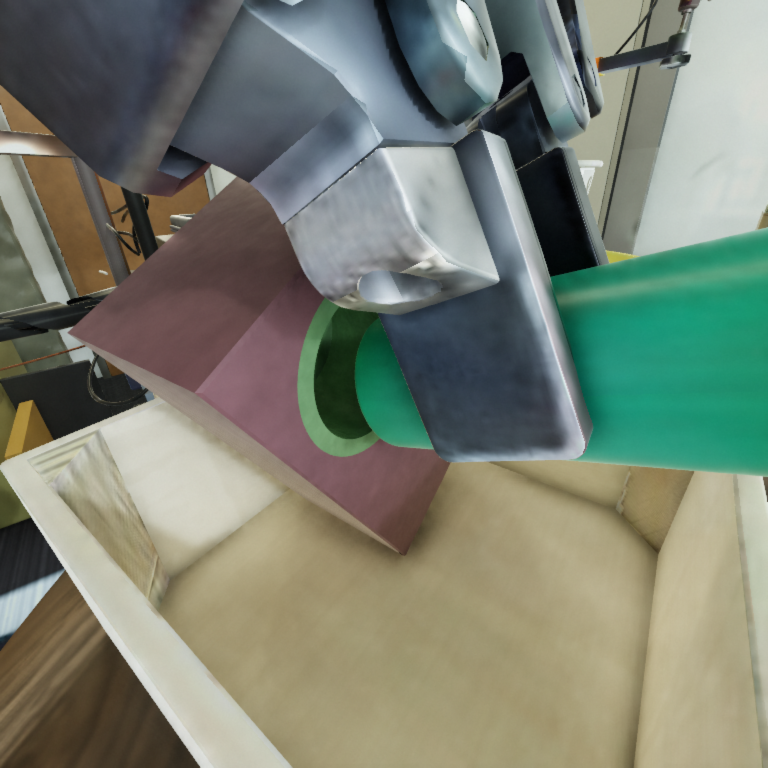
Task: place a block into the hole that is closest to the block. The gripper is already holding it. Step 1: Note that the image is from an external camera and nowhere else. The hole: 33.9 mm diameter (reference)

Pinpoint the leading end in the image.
[399, 379]
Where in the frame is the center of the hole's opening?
[370, 363]
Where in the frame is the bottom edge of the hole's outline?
[349, 439]
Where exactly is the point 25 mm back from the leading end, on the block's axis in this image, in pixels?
[509, 369]
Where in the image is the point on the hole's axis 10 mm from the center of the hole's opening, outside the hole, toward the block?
[410, 374]
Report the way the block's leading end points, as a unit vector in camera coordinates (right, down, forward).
[-0.75, 0.06, 0.66]
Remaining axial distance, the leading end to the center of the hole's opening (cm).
0.50 cm
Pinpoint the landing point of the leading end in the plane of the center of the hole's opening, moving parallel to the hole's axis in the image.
[380, 374]
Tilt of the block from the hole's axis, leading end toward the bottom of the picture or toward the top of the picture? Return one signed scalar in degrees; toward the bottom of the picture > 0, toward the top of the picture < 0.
17
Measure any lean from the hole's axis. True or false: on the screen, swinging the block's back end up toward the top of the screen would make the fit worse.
True
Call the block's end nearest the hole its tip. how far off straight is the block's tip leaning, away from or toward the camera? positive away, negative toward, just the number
+10°
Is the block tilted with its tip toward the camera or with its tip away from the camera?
It's tilted 10° with its tip away from the camera.
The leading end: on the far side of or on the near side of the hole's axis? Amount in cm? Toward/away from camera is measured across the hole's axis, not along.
0.50 cm to the far side
